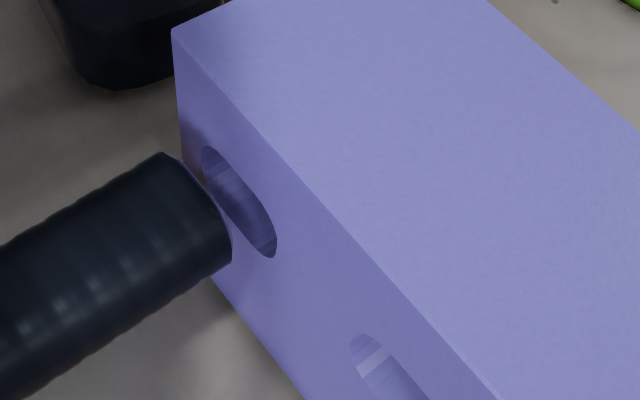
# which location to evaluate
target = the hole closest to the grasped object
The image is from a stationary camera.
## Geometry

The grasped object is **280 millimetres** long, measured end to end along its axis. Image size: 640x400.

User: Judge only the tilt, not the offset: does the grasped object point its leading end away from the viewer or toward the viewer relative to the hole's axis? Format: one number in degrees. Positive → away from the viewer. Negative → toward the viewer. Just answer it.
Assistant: -1
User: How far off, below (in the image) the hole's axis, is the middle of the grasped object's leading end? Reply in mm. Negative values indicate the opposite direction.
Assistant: -4
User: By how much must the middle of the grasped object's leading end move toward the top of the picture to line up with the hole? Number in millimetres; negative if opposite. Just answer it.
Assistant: -4
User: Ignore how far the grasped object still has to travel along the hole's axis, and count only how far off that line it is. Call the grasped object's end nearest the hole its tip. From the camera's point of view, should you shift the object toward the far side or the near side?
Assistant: The far side
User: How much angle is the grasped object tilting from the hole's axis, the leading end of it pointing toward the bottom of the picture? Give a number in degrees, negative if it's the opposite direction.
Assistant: -1
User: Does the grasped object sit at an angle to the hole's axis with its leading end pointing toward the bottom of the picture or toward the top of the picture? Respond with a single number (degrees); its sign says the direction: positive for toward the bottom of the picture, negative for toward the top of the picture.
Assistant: -1
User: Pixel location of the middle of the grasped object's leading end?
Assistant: (201, 202)
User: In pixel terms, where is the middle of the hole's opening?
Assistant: (237, 202)
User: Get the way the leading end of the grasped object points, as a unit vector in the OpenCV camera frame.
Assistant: [0.76, -0.52, 0.38]
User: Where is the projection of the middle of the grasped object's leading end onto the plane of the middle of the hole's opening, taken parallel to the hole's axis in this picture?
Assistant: (229, 185)
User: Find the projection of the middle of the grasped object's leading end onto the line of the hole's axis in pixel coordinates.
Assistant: (209, 219)
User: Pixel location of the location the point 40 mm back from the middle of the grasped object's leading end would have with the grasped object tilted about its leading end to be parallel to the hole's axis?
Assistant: (36, 301)
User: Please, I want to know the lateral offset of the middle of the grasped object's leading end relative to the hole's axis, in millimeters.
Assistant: 5 mm
